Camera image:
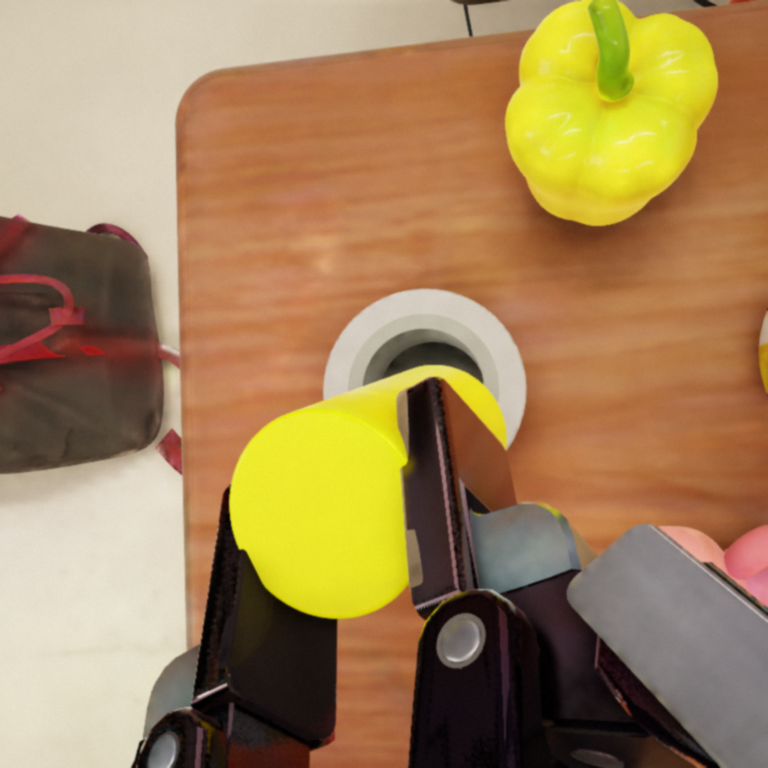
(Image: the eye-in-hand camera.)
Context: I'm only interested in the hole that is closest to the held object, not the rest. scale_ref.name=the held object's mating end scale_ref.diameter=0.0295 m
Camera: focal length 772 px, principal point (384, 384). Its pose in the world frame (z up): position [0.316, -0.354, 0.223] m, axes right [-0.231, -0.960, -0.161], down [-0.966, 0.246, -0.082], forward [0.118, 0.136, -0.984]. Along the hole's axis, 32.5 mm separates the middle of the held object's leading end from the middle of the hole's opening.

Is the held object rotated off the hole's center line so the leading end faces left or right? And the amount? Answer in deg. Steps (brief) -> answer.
Leading end at (436, 435)
50 mm back along its center line: (344, 499)
If it were straight, that would be at (403, 430)
The difference has a component of 61.1 px left
At about 6.83 px/mm, that's 61.1 / 6.83 = 8.9 mm
Its tail end leans asin(8.9 / 50) = 10° that way, so its leading end points right
Final answer: Right, 10 degrees

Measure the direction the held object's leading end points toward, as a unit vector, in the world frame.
[0.15, -0.22, -0.96]

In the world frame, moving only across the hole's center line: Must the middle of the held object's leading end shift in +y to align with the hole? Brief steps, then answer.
Move right ≈ -6.5 mm, along [-0.23, -0.97, 0.00]
Move down in the image ≈ -12.2 mm, along [-0.97, 0.23, 0.00]
y: -6.5 × -0.97 + -12.2 × 0.23 = 3.5 mm
Final answer: Yes

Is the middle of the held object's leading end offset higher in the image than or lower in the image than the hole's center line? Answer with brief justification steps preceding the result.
Leading end at (436, 435), hole at (422, 389)
Gap along the axis ≈ 32.5 mm
Pushed straight in, it lands at (448, 437)
Its miss has a component of 48.8 px down in the image
Scale that way ≈ 4.01 px/mm
Offset = 48.8 / 4.01 = 12.2 mm
Final answer: Lower

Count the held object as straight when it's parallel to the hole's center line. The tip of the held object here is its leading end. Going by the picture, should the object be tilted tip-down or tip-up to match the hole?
tip-down

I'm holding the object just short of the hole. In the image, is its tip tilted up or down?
Up

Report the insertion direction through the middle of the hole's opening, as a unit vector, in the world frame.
[0.00, 0.00, -1.00]

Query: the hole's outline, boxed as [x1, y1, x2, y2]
[362, 328, 483, 450]

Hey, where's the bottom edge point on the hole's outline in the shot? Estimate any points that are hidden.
(422, 450)

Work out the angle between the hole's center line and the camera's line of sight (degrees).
8 degrees

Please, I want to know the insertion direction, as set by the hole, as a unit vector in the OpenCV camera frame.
[0.16, 0.08, 0.98]

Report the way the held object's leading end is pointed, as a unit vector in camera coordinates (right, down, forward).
[0.33, -0.12, 0.94]
